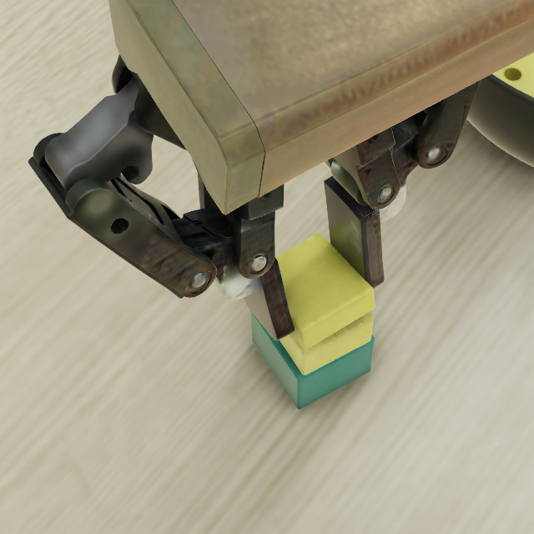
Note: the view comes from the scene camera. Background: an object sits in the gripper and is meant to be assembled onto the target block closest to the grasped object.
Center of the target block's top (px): (314, 299)
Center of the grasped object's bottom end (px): (314, 299)
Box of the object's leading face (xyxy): [254, 251, 376, 351]
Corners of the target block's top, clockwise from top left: (255, 282), (325, 248), (375, 316), (304, 353)
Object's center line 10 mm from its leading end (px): (310, 280)
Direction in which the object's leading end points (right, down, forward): [0.15, 0.65, 0.74]
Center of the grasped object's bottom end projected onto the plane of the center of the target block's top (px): (314, 310)
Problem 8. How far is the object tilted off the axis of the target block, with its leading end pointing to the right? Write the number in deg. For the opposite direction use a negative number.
8
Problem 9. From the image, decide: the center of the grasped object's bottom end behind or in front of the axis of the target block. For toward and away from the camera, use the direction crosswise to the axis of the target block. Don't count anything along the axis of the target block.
In front
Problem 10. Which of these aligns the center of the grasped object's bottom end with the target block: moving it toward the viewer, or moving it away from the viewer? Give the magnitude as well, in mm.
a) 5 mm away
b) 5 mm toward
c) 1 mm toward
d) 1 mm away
a
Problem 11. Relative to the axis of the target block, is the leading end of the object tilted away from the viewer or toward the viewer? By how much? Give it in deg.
Toward, 7°
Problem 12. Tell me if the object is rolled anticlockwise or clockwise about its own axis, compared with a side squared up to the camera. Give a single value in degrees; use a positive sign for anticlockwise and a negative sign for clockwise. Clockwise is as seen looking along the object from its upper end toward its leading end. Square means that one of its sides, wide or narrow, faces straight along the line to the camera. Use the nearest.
25
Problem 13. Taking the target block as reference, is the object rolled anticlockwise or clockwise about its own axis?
Anticlockwise
